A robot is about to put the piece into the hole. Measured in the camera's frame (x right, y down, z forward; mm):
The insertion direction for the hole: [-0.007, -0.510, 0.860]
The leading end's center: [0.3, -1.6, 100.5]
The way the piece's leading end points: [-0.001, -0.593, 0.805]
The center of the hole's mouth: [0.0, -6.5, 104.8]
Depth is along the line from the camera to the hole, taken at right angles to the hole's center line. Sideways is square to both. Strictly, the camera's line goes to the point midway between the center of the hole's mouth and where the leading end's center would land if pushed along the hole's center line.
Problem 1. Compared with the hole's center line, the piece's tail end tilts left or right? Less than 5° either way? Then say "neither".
neither

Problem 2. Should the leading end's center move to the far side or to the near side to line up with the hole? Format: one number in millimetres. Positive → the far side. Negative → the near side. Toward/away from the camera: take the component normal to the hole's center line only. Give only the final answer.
-2

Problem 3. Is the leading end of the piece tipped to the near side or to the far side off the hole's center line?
near side
